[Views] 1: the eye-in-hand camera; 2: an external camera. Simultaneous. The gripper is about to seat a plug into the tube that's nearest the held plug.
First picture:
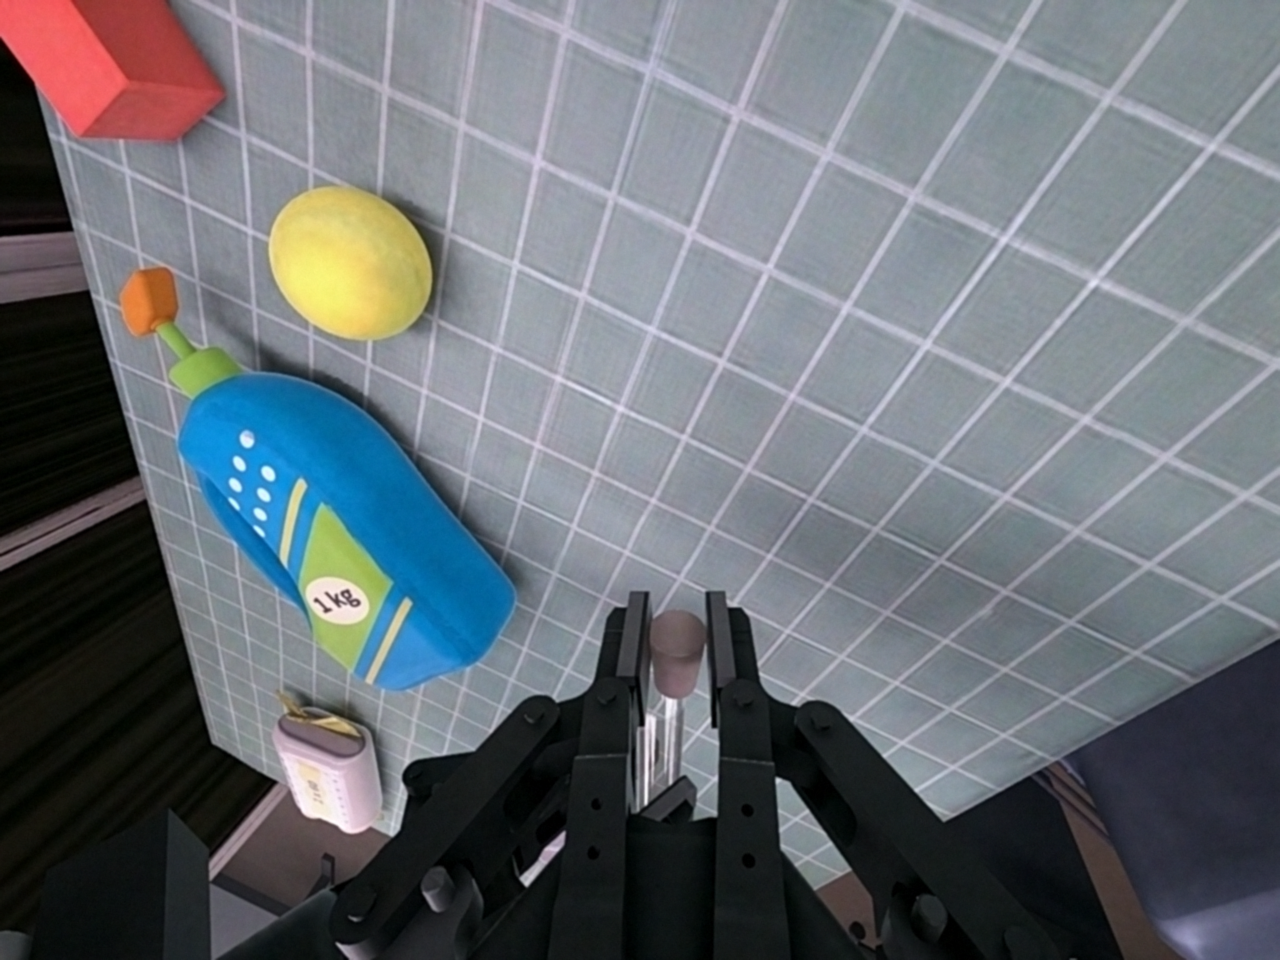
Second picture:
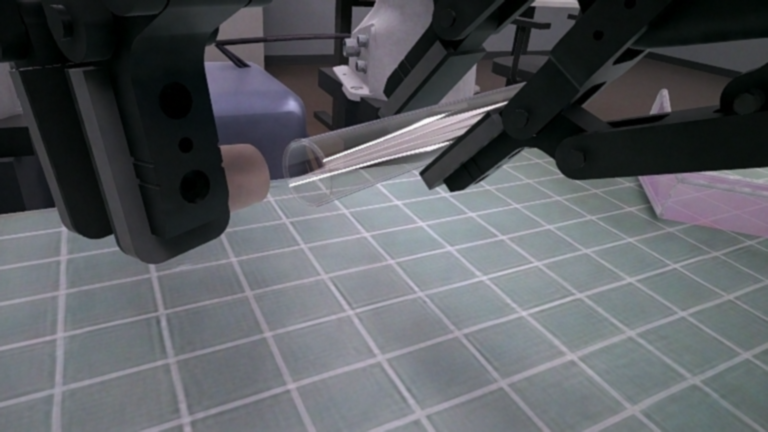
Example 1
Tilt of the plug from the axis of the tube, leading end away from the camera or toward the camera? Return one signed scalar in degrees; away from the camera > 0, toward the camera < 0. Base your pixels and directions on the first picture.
+3.0

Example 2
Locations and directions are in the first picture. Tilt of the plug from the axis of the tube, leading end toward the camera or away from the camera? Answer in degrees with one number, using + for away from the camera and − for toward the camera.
+3.0

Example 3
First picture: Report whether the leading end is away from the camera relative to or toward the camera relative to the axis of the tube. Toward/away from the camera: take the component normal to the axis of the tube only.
toward
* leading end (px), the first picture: (675, 680)
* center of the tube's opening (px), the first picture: (661, 695)
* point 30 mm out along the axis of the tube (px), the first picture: (663, 641)
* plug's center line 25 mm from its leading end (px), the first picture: (677, 636)
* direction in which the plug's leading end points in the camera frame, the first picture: [0.01, 0.82, 0.57]
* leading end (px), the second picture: (252, 173)
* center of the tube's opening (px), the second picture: (304, 174)
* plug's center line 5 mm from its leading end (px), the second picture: (236, 177)
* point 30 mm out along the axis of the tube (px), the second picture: (206, 206)
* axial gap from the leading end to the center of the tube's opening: 13.0 mm
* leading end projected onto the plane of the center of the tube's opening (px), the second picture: (292, 161)
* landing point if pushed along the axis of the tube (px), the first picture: (674, 703)

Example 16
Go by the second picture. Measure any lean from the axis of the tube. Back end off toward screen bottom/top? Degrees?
Toward screen top, 2.9°

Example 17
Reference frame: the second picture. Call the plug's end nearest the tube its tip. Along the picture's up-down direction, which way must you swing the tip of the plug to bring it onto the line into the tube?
Upward
